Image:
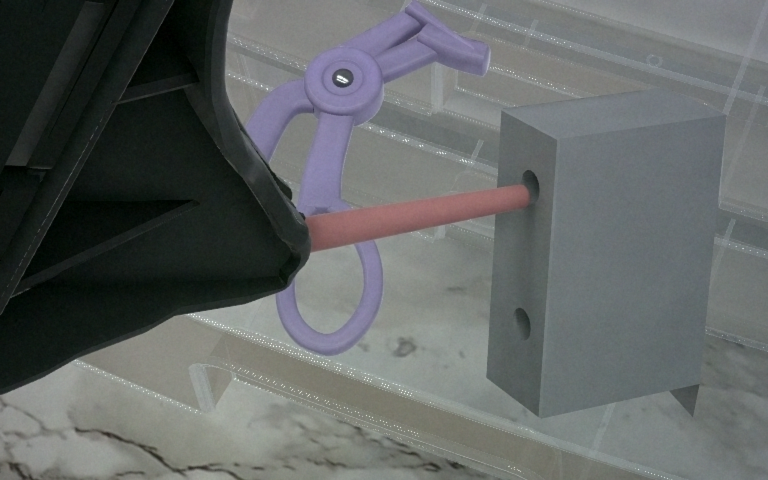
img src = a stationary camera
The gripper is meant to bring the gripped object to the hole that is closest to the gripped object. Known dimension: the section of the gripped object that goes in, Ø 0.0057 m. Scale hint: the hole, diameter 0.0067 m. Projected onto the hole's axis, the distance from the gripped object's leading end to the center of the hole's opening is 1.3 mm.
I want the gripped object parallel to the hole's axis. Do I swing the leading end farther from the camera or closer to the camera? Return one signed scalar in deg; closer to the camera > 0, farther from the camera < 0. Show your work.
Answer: Leading end at [525, 195]
30 mm back along its center line: [394, 218]
If it were straight, that would be at [390, 216]
The difference has a component of 4.1 px closer to the camera
At about 2.42 px/mm, that's 4.1 / 2.42 = 1.7 mm
Its back end leans asin(1.7 / 30) = 3° that way, so its leading end points farther from the camera
So: 3
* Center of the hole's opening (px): [530, 186]
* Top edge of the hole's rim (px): [527, 170]
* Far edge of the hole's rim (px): [521, 188]
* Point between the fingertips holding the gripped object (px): [296, 197]
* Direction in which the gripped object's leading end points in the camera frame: [0.85, -0.16, 0.50]
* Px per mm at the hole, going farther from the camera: 2.7
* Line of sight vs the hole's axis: 59°
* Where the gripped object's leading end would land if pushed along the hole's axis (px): [530, 194]
